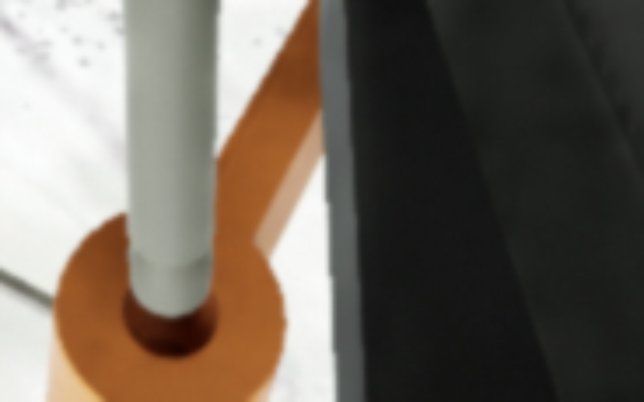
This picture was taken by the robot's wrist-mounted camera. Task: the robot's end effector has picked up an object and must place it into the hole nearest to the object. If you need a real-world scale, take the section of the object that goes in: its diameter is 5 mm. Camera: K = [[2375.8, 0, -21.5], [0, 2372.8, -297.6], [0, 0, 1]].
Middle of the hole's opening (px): (170, 311)
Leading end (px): (170, 280)
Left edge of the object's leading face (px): (130, 273)
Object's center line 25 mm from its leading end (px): (171, 42)
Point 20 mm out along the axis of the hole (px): (197, 173)
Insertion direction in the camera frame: [-0.01, 0.59, 0.81]
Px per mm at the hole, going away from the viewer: 15.3
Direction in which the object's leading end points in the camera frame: [0.06, 0.67, 0.74]
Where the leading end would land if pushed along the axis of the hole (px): (163, 318)
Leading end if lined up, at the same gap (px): (178, 273)
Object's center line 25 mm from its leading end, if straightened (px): (206, 89)
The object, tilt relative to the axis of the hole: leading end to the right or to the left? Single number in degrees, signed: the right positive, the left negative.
5
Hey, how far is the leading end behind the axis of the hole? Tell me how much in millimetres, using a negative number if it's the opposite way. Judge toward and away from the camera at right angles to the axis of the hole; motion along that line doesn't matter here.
-1
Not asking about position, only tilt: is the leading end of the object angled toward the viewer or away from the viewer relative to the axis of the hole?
Toward
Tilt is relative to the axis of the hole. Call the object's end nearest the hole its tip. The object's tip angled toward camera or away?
toward
